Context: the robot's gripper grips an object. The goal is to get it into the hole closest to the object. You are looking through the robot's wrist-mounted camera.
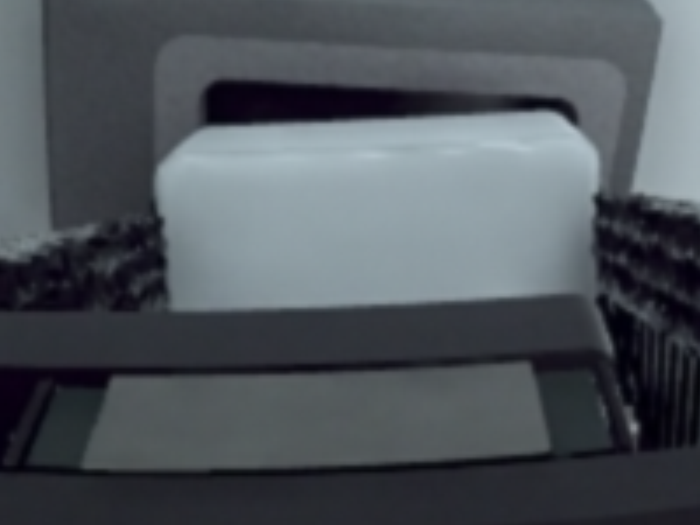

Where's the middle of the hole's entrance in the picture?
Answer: (378, 252)
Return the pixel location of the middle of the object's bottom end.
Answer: (387, 308)
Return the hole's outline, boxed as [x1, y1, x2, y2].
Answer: [197, 76, 583, 393]
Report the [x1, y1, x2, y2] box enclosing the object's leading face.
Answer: [182, 108, 581, 484]
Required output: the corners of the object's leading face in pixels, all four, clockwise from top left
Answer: (182, 127), (572, 108), (581, 466), (216, 484)
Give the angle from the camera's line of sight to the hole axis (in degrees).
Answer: 33
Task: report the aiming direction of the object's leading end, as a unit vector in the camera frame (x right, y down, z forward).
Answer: [-0.05, -0.02, 1.00]
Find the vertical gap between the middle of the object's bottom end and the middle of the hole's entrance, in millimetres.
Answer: 14.5
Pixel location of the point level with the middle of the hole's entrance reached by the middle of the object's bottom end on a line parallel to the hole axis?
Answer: (382, 257)
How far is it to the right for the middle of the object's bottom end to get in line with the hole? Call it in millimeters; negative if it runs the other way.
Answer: -0.6
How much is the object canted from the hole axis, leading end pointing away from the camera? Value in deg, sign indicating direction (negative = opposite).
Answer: +19
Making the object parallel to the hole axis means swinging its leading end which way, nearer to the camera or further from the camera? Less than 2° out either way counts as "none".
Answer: Nearer
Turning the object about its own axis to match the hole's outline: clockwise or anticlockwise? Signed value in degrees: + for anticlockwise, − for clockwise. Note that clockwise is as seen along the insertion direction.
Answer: -7
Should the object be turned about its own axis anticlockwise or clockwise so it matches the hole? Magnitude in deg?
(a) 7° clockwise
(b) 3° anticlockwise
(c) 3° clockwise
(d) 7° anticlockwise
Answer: a
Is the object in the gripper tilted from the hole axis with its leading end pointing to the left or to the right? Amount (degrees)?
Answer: 2° right
